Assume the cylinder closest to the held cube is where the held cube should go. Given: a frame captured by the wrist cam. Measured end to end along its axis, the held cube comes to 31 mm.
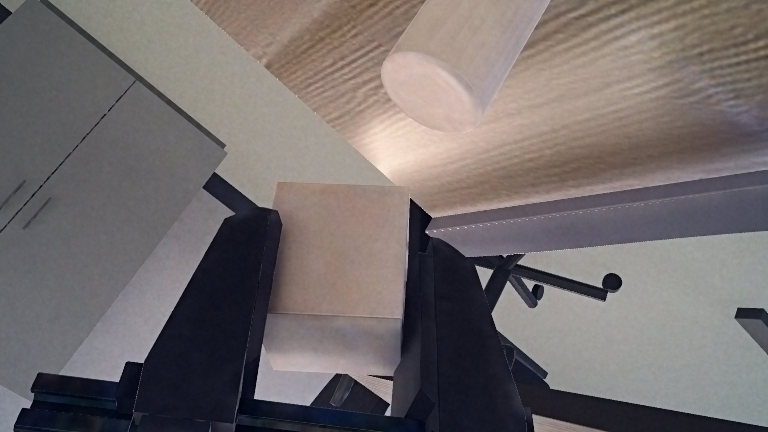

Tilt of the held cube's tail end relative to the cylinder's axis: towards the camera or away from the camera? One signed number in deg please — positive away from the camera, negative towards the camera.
-17
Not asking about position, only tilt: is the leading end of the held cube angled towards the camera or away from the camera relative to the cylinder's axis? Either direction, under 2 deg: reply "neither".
away
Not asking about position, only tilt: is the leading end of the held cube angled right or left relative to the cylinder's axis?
left
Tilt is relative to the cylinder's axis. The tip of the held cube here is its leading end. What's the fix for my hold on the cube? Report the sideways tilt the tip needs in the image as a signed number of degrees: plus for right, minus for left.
21°
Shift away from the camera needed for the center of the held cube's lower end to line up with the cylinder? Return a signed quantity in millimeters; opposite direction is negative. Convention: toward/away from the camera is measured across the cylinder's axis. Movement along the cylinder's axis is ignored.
2
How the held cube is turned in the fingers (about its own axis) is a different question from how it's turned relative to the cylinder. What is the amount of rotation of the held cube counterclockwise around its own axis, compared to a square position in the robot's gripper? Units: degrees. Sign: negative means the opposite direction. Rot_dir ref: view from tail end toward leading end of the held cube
13
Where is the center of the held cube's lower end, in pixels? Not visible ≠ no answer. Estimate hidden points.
(346, 222)
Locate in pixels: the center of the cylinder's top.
(429, 96)
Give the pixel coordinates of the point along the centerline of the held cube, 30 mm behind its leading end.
(332, 342)
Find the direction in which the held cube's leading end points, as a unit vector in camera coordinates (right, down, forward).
[0.07, -0.81, 0.58]
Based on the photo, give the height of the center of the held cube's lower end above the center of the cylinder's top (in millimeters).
43 mm
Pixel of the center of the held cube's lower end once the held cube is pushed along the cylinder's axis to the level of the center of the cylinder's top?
(430, 91)
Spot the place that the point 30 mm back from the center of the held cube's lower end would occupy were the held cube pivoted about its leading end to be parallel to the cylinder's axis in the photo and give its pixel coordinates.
(276, 333)
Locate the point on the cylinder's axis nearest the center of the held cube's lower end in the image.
(346, 226)
